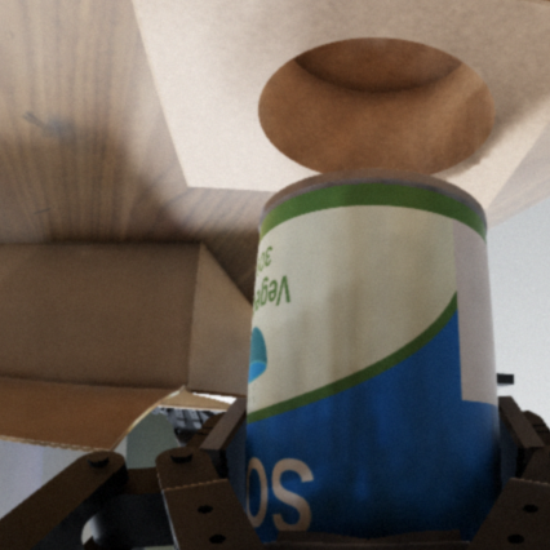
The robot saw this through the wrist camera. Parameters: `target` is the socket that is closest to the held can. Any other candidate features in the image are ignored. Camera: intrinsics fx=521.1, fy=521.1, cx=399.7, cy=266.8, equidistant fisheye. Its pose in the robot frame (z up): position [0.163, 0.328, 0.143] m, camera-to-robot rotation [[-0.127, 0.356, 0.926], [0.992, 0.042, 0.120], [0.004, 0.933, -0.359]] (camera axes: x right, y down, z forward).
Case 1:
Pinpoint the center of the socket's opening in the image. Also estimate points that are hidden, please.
(376, 122)
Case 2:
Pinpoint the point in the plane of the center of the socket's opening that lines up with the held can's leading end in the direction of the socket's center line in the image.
(374, 157)
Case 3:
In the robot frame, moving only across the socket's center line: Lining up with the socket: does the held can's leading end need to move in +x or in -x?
-x
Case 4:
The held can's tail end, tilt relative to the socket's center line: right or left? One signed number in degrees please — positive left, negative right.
-1
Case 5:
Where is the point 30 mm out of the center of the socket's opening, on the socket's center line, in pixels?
(374, 216)
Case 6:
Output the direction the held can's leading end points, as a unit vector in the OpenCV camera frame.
[-0.01, -0.93, 0.37]
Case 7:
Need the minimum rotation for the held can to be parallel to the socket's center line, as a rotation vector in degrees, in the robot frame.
[1, 1, 0]
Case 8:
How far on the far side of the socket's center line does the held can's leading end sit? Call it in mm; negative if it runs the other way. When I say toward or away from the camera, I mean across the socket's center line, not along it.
18.2
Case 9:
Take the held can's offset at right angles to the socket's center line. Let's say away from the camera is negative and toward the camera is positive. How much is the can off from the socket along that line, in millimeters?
-18.2 mm
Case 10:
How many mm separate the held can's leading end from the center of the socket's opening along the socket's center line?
25.0 mm
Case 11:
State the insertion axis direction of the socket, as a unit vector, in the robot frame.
[0.00, 0.00, -1.00]
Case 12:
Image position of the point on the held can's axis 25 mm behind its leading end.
(372, 311)
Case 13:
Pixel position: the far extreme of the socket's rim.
(374, 181)
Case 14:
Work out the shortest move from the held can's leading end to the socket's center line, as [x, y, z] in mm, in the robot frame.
[-18.2, -1.1, 0.0]
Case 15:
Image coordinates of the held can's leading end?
(373, 229)
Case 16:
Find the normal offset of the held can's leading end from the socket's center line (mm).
18.2
